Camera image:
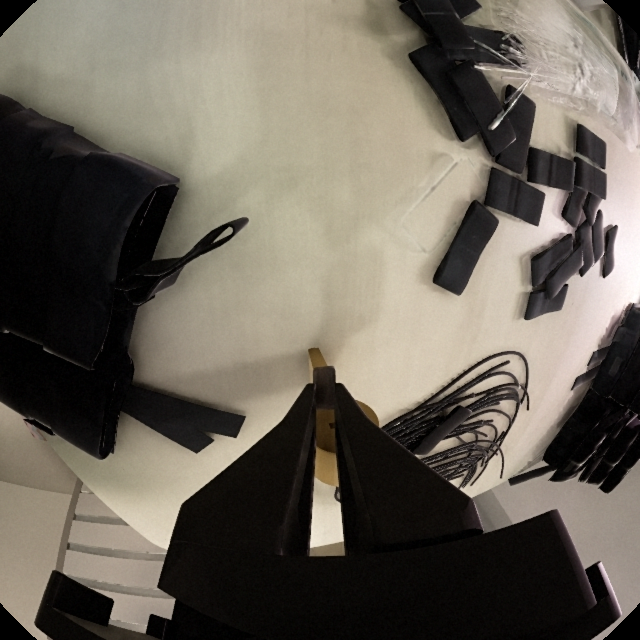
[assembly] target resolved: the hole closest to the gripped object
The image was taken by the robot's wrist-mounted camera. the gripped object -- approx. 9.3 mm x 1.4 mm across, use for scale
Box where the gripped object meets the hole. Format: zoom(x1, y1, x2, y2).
zoom(270, 350, 370, 450)
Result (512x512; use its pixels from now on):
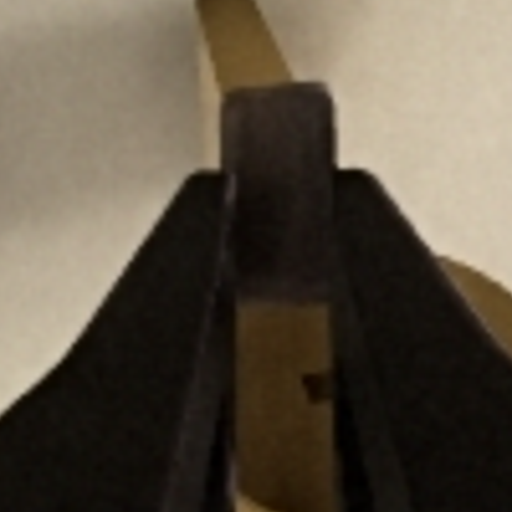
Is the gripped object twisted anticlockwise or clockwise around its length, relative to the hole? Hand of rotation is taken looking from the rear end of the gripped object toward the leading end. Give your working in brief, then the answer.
Across its leading end, its midline runs from [223, 303] to [340, 298]
Matched to the hole, that would run from [225, 311] to [338, 291]
So it's rolled about 12° clockwise
=> clockwise
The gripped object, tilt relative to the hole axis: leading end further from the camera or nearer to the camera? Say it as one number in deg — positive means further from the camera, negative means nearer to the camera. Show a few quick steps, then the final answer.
Leading end at [282, 301]
20 mm back along its center line: [273, 89]
If it were straight, that would be at [276, 109]
The difference has a component of 21.5 px further from the camera
At about 8.76 px/mm, that's 21.5 / 8.76 = 2.5 mm
Its rear end leans asin(2.5 / 20) = 7° that way, so its leading end points nearer to the camera
=> -7
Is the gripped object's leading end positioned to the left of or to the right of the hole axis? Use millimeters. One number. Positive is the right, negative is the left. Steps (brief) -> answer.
Leading end at [282, 301], hole at [368, 376]
Gap along the axis ≈ 12.4 mm
Pushed straight in, it lands at [285, 399]
Its miss has a component of 83.9 px to the left
Scale that way ≈ 11.69 px/mm
Offset = 83.9 / 11.69 = 7.2 mm
=> -7.2
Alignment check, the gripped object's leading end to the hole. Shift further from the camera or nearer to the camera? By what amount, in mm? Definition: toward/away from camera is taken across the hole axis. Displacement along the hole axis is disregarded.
further, 2.5 mm
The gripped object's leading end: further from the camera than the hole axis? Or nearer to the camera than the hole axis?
nearer
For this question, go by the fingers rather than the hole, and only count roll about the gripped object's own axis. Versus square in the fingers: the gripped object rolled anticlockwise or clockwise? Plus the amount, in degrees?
anticlockwise, 1 degree
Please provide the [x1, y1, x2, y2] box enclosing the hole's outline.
[300, 349, 436, 404]
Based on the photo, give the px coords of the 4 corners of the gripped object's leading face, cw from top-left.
[223, 298], [339, 292], [340, 304], [223, 309]
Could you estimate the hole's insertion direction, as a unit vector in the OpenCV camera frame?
[0.03, 0.87, 0.49]
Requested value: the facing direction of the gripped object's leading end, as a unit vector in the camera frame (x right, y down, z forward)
[0.04, 0.92, 0.38]
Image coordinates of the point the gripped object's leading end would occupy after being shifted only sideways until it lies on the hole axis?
[371, 278]
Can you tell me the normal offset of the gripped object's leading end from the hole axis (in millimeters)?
7.6 mm
